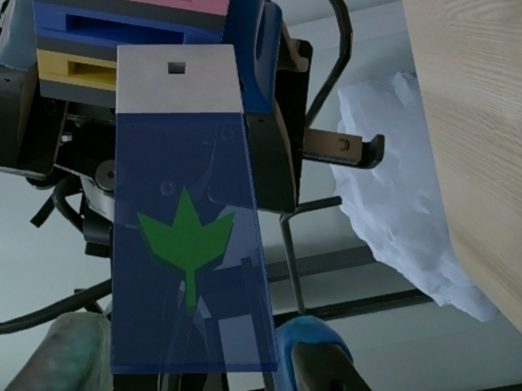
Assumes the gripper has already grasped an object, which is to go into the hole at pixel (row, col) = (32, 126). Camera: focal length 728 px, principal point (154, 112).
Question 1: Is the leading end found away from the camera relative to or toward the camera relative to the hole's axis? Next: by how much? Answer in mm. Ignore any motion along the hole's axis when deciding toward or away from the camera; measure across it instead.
Toward, 2.8 mm

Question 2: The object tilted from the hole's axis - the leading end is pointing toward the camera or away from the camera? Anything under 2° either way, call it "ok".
Away

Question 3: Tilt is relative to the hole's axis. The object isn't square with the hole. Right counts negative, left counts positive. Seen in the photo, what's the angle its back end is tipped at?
-9°

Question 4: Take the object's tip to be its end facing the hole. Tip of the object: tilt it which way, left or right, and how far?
9° to the right

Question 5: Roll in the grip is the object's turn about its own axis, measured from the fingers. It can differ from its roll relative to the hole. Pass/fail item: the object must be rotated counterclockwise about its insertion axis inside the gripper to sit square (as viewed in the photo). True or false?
True

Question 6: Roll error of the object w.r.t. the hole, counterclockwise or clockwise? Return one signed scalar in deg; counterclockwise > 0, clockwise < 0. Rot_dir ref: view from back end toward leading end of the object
4

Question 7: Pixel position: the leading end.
(175, 49)

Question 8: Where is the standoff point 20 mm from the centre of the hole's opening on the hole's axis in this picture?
(109, 97)

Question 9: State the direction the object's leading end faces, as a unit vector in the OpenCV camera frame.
[-0.02, -0.70, 0.71]

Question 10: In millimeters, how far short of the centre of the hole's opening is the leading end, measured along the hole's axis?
4.3 mm

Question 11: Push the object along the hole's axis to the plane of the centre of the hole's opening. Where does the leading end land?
(178, 36)

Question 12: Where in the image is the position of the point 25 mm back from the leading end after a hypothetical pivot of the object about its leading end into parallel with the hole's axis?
(157, 136)

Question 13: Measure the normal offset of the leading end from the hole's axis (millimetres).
12.1 mm
